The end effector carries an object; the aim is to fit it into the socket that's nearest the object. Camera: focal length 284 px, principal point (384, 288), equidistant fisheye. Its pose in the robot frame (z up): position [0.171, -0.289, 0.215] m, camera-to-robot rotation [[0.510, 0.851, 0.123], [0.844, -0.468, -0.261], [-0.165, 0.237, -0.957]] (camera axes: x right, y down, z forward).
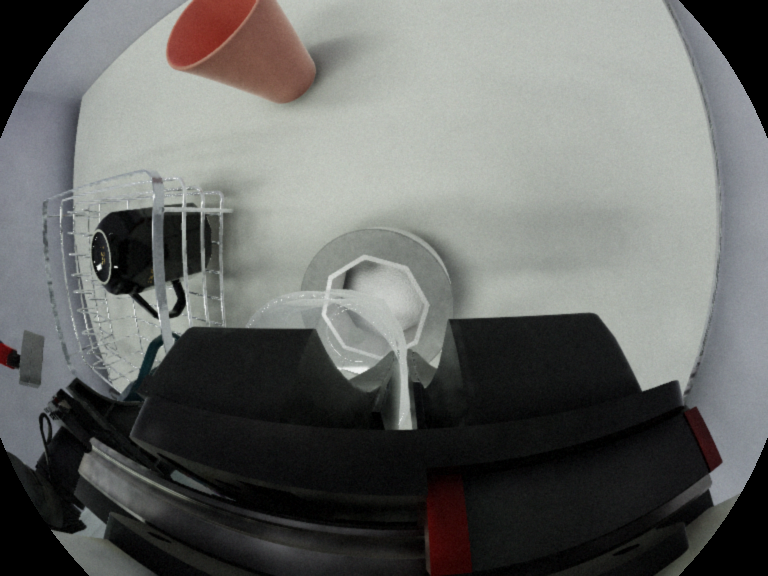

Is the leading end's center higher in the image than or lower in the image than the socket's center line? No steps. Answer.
lower
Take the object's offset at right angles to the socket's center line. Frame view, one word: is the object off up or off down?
down
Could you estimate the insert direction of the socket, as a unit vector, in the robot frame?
[0.00, 0.00, -1.00]
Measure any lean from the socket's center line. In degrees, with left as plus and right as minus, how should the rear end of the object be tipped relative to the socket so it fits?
+2.2°
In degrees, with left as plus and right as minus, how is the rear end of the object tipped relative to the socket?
-2.2°
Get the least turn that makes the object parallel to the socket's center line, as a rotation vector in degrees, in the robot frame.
[6, 5, 0]
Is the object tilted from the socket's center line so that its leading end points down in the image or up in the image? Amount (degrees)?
7.5° down
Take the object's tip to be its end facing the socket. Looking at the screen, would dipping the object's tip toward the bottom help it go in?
No
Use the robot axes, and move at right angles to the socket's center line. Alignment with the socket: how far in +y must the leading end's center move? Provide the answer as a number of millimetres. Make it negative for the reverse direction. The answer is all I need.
14
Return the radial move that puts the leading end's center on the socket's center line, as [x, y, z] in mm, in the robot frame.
[-7.3, 14.3, 0.0]
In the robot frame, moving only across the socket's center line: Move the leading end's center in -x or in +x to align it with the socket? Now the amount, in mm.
7 mm -x
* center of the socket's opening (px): (373, 310)
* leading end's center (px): (357, 334)
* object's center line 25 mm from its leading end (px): (349, 344)
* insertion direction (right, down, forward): [0.16, -0.24, 0.96]
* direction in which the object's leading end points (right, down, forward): [0.13, -0.11, 0.99]
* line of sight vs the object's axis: 20.1°
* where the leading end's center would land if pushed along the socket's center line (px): (362, 326)
